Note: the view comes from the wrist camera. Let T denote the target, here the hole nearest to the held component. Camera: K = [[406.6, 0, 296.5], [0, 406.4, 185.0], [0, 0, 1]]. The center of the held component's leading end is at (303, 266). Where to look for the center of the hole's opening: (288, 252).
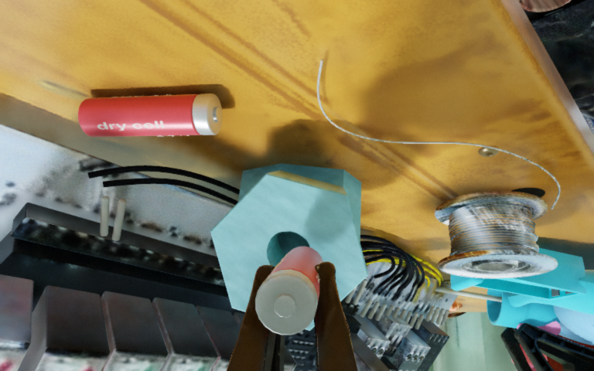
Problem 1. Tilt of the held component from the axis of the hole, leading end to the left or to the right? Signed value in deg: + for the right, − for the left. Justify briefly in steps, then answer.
Leading end at (303, 266)
50 mm back along its center line: (285, 304)
If it were straight, that would be at (290, 322)
The difference has a component of 4.5 px to the left
At about 4.34 px/mm, that's 4.5 / 4.34 = 1.0 mm
Its back end leans asin(1.0 / 50) = 1° that way, so its leading end points to the right
So: 1
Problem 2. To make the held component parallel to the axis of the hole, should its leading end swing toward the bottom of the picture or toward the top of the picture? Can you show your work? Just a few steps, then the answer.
Leading end at (303, 266)
50 mm back along its center line: (285, 304)
If it were straight, that would be at (290, 322)
The difference has a component of 17.6 px toward the top of the picture
At about 4.26 px/mm, that's 17.6 / 4.26 = 4.1 mm
Its back end leans asin(4.1 / 50) = 5° that way, so its leading end points toward the bottom of the picture
So: Up
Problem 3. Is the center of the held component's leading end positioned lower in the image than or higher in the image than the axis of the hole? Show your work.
Leading end at (303, 266), hole at (288, 252)
Gap along the axis ≈ 5.5 mm
Pushed straight in, it lands at (304, 262)
Its miss has a component of 9.0 px toward the bottom of the picture
Scale that way ≈ 2.7 px/mm
Offset = 9.0 / 2.7 = 3.3 mm
So: Lower
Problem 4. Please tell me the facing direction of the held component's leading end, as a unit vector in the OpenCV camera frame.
[0.10, 0.02, 0.99]
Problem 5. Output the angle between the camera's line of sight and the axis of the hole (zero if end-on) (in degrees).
14 degrees
